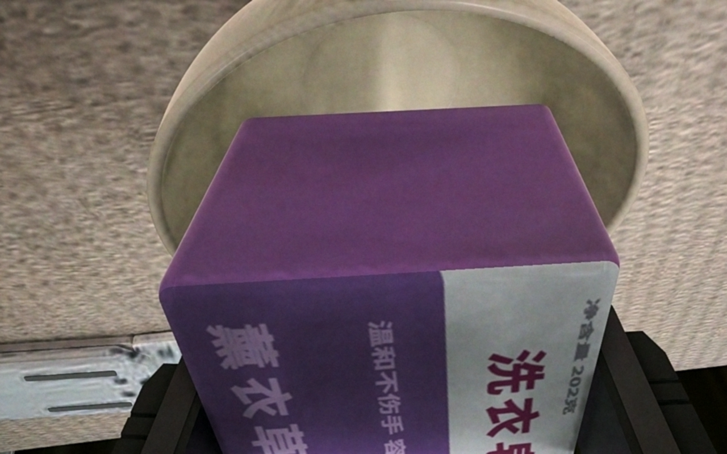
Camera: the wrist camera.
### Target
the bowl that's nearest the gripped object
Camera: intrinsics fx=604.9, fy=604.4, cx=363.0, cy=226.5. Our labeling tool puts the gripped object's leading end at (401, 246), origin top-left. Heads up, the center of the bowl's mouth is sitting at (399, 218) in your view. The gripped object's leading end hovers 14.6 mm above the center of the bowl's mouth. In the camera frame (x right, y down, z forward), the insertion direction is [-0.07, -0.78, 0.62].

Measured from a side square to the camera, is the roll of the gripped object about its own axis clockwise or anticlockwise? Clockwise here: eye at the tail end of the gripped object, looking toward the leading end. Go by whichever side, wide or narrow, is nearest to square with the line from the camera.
Clockwise
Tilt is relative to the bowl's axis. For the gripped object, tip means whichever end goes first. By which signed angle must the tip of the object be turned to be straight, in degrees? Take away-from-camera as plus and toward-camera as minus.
-14°
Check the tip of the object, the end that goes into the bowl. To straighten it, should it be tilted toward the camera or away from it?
Toward the camera
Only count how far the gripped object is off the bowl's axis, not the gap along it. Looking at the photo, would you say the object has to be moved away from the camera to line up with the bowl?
Yes
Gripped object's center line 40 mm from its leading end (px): (423, 393)
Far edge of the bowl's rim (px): (415, 328)
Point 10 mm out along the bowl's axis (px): (404, 250)
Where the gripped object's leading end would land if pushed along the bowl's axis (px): (394, 197)
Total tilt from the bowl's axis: 14 degrees
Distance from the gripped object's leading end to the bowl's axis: 8.2 mm
